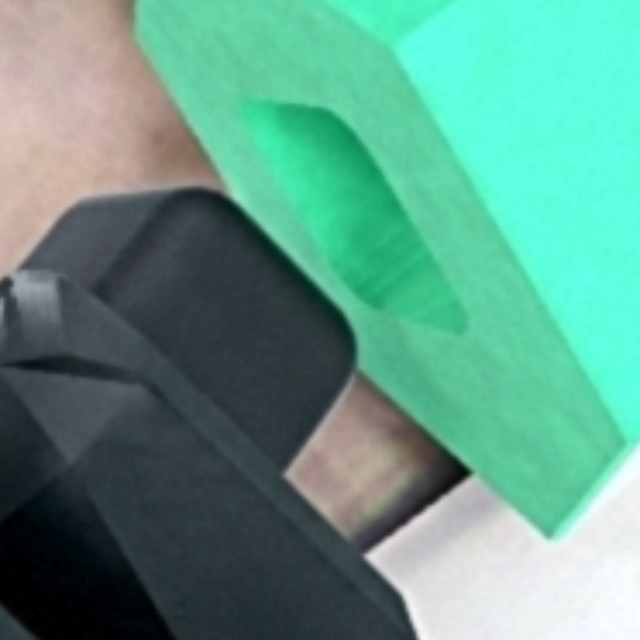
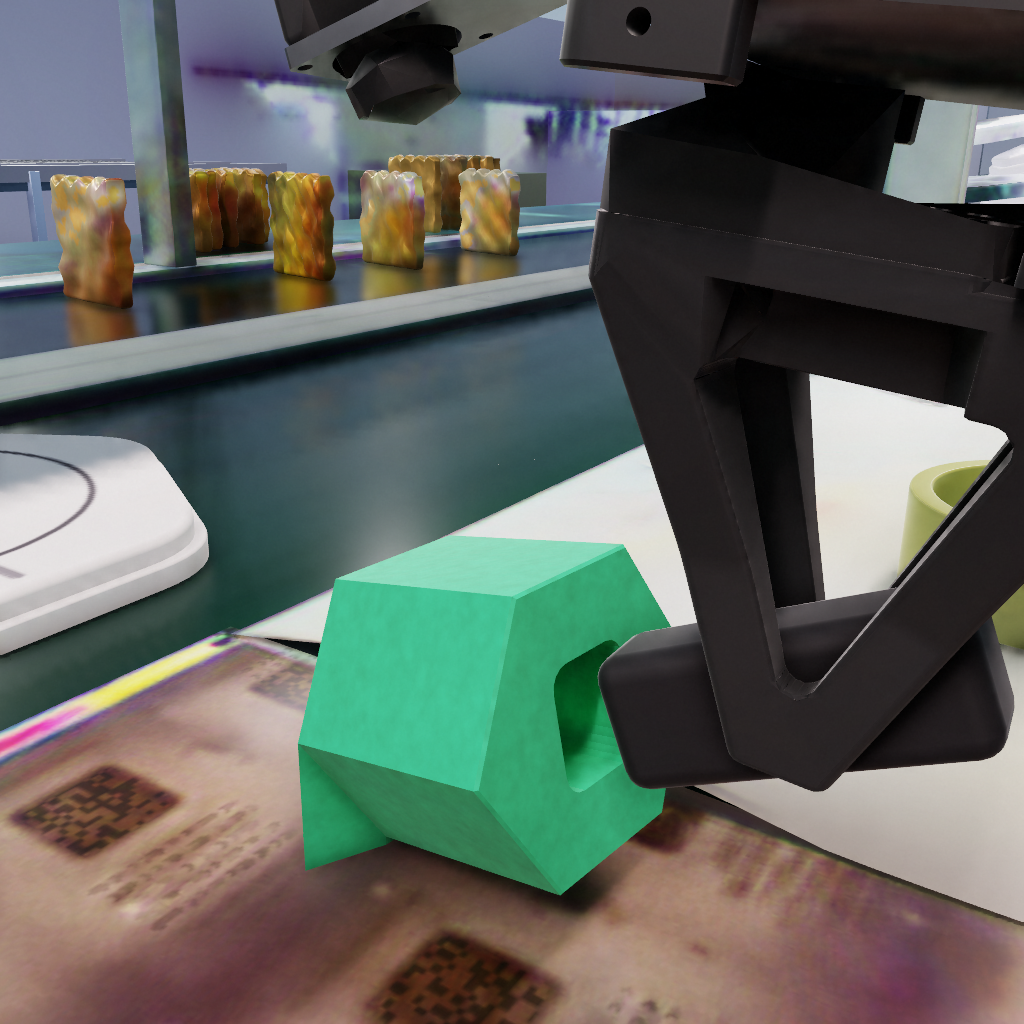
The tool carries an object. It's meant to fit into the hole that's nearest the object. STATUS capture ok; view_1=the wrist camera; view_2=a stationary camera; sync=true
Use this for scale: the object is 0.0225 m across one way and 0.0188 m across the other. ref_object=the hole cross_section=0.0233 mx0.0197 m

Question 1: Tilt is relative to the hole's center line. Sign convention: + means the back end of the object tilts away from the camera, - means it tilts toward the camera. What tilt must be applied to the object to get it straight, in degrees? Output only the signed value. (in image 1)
+6.8
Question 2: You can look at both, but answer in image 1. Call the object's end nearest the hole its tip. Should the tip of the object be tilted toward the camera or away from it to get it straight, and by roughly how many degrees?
Toward the camera, 6.8°
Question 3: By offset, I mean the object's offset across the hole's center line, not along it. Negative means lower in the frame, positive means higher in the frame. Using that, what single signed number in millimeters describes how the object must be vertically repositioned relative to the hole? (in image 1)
-2.6 mm
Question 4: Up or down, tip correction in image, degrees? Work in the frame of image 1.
Down 15.1°
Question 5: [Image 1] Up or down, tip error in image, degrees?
Up 15.1°
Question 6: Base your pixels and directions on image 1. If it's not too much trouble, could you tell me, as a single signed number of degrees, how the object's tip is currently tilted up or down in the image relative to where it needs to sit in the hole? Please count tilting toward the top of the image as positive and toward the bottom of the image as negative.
+15.1°
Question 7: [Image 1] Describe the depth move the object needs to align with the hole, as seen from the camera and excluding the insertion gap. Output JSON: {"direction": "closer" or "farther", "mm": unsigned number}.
{"direction": "farther", "mm": 5.0}
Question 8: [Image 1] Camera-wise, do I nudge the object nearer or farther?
farther
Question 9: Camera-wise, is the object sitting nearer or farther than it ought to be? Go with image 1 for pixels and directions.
nearer
